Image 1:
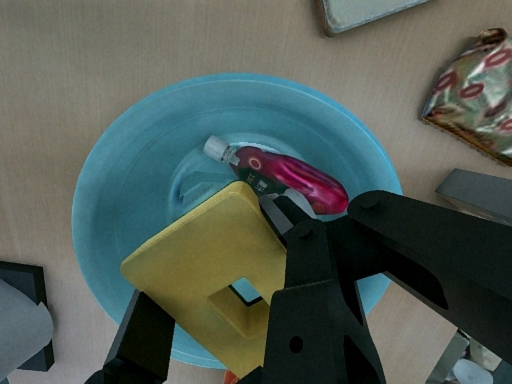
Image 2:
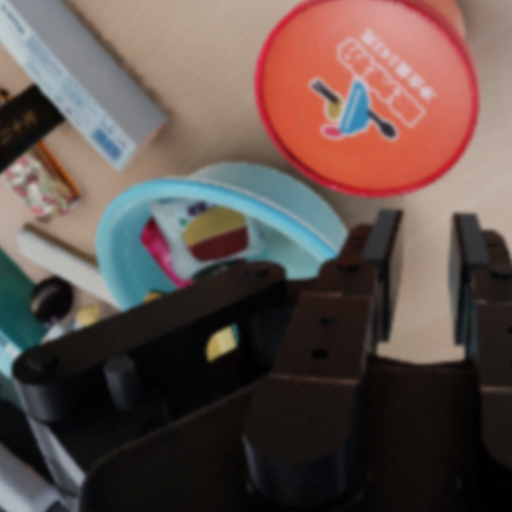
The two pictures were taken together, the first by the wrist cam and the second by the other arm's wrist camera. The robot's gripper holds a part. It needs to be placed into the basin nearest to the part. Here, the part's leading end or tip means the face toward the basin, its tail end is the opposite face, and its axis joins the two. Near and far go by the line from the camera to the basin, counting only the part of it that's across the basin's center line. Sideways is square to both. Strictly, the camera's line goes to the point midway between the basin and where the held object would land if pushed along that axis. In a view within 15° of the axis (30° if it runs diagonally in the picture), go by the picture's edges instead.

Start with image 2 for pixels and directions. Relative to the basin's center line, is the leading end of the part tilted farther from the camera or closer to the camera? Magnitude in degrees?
1° farther

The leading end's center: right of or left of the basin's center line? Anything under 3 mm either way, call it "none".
left

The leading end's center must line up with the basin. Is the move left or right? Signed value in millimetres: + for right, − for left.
+3.9

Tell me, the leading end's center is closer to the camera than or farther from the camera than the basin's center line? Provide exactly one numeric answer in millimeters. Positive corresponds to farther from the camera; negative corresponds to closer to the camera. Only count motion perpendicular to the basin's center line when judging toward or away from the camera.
+10.3

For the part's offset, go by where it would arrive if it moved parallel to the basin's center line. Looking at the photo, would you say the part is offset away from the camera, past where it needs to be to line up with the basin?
Yes
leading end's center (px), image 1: (245, 273)
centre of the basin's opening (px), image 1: (242, 251)
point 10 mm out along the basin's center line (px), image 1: (242, 259)
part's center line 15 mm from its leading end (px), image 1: (245, 293)
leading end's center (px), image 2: (201, 341)
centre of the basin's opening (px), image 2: (228, 303)
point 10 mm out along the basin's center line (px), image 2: (223, 312)
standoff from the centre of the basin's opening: 37.7 mm
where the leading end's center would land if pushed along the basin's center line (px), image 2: (220, 307)
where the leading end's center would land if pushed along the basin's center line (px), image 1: (246, 239)
